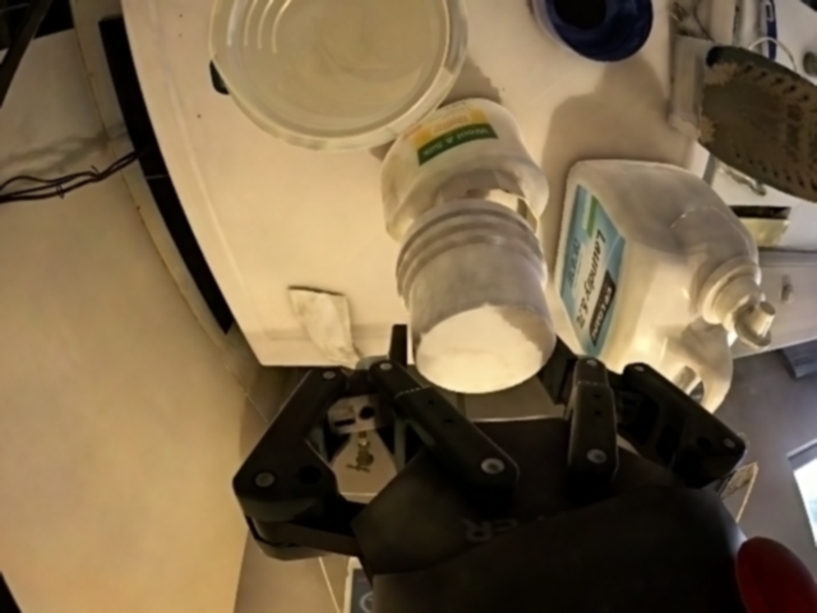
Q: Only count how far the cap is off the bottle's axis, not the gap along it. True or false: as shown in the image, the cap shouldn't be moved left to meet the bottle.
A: True

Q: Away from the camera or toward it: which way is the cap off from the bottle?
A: toward

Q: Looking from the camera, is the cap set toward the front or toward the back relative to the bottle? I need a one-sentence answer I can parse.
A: It is set toward the front.
